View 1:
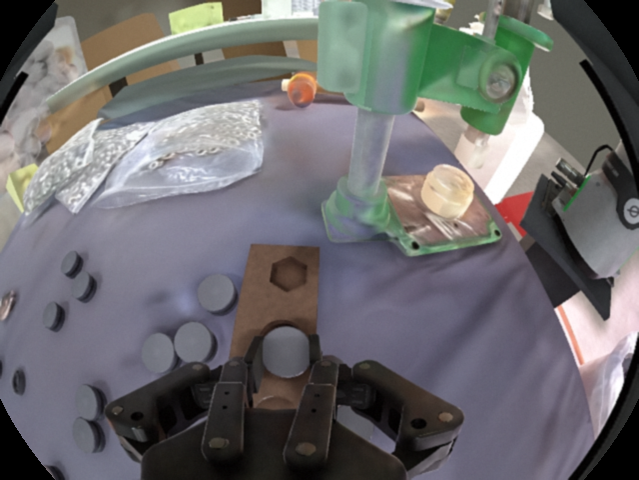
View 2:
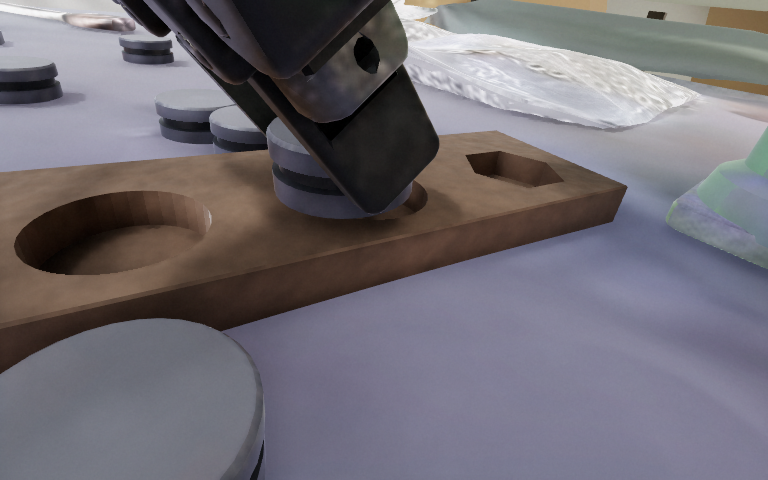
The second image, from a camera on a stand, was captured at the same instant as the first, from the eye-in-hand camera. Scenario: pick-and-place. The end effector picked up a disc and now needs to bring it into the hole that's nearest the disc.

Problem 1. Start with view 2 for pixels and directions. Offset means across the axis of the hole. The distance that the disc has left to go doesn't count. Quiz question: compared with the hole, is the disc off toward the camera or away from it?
Toward it
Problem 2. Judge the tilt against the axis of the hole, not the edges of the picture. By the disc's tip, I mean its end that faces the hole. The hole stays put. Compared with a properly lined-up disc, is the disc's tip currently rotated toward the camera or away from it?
The tip is rotated 2.1° away from the camera.
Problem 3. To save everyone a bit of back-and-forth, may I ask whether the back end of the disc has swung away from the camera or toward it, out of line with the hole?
Toward
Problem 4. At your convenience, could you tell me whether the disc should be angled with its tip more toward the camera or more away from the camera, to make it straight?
Toward
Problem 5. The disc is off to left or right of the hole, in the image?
Left
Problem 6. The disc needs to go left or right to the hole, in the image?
Right
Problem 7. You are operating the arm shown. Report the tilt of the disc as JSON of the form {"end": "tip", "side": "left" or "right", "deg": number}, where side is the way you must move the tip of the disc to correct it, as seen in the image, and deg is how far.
{"end": "tip", "side": "left", "deg": 3.7}
